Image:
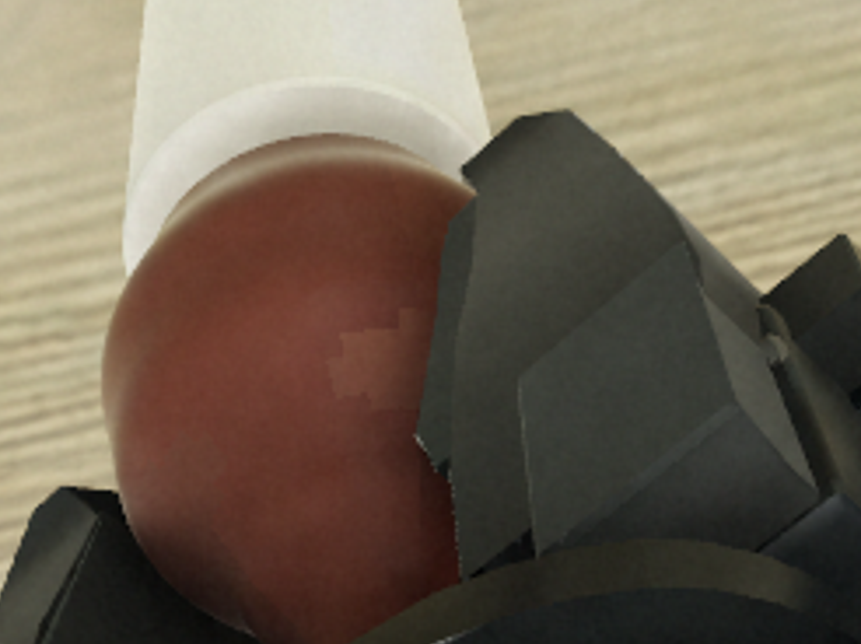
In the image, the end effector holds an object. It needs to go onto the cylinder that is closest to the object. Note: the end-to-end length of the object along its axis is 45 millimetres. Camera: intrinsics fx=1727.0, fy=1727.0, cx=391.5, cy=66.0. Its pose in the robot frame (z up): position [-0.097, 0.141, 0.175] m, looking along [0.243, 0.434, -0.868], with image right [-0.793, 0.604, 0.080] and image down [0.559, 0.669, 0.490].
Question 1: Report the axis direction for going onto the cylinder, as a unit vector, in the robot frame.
[0.00, 0.00, -1.00]
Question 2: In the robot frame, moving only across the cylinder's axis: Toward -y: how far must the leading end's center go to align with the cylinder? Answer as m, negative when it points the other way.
0.0002
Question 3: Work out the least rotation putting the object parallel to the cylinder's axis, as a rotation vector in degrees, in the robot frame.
[4, 4, 0]
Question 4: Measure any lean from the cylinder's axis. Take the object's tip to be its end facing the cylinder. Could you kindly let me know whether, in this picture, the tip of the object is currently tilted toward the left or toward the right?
The tip is tilted toward the left.
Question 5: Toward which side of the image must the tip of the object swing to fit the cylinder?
Right
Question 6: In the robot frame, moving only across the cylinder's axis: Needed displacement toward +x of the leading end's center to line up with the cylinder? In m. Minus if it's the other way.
-0.0006
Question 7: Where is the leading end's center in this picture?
[315, 277]
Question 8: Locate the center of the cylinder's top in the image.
[319, 252]
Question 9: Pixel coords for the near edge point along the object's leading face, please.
[305, 129]
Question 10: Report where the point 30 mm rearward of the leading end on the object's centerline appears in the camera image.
[383, 577]
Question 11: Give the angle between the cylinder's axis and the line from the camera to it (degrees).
35.6°
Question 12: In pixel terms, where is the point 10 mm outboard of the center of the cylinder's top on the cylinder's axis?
[325, 335]
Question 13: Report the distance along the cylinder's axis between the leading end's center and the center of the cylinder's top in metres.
0.0024 m
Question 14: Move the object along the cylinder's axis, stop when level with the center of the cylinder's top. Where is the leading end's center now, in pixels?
[314, 257]
